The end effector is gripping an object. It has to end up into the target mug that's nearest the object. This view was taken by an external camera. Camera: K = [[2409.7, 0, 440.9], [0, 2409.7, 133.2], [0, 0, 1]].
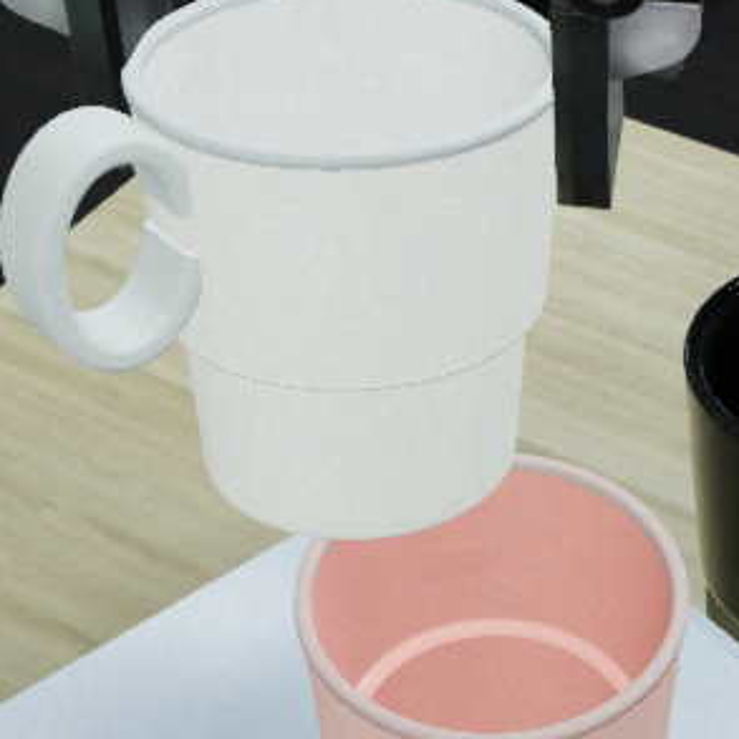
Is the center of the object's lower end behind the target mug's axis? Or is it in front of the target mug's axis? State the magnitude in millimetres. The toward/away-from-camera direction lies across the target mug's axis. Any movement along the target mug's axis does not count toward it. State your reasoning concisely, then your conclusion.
Leading end at x=360, y=454, target mug at x=491, y=588
Gap along the axis ≈ 27.5 mm
Pushed straight in, it lands at x=368, y=581
Its miss has a component of 12.2 px away from the viewer
Scale that way ≈ 4.69 px/mm
Offset = 12.2 / 4.69 = 2.6 mm
=> behind, 2.6 mm
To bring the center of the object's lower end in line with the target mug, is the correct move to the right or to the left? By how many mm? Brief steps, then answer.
Leading end at x=360, y=454, target mug at x=491, y=588
Gap along the axis ≈ 27.5 mm
Pushed straight in, it lands at x=368, y=581
Its miss has a component of 121.8 px to the left
Scale that way ≈ 6.33 px/mm
Offset = 121.8 / 6.33 = 19.2 mm
=> right, 19.2 mm
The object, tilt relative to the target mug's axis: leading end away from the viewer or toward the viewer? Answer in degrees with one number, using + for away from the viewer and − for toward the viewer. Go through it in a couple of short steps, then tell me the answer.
Leading end at x=360, y=454
50 mm back along its center line: x=349, y=159
If it were straight, that would be at x=342, y=193
The difference has a component of 37.7 px away from the viewer
At about 4.28 px/mm, that's 37.7 / 4.28 = 8.8 mm
Its rear end leans asin(8.8 / 50) = 10° that way, so its leading end points toward the viewer
=> -10
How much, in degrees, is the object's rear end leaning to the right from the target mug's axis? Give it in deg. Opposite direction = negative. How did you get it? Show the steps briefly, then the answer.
Leading end at x=360, y=454
50 mm back along its center line: x=349, y=159
If it were straight, that would be at x=342, y=193
The difference has a component of 6.8 px to the right
At about 7.1 px/mm, that's 6.8 / 7.1 = 1.0 mm
Its rear end leans asin(1.0 / 50) = 1° that way, so its leading end points to the left
=> 1
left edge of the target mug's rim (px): x=308, y=596
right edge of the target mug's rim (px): x=672, y=579
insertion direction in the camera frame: [0.03, 0.81, 0.59]
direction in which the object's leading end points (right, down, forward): [0.02, 0.90, 0.44]
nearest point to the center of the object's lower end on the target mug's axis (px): x=488, y=460
